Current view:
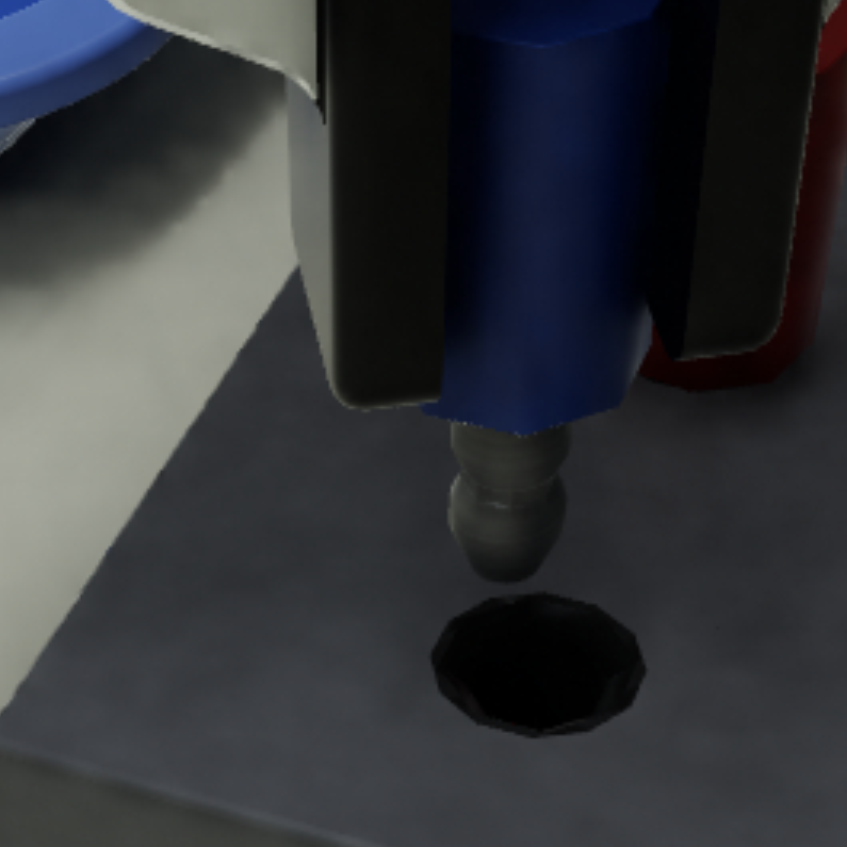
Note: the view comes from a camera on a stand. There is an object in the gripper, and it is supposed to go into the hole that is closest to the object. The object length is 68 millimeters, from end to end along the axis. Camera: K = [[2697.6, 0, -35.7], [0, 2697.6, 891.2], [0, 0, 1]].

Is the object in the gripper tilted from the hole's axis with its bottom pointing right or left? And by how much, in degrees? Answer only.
Right, 1°
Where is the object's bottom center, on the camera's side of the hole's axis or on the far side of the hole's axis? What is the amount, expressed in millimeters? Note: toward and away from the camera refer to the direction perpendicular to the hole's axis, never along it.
Far side, 1.0 mm
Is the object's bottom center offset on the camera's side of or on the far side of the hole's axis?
Far side
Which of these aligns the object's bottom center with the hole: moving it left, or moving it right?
Right
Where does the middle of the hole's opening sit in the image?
(537,663)
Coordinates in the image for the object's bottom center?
(505,562)
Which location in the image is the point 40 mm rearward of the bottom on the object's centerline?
(530,57)
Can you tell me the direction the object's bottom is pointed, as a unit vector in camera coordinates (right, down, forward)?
[0.11, 0.67, 0.74]
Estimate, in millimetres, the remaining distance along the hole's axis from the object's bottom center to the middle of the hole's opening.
8.5 mm
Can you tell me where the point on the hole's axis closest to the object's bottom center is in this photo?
(546,575)
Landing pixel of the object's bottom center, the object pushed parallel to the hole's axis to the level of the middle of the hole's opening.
(497,650)
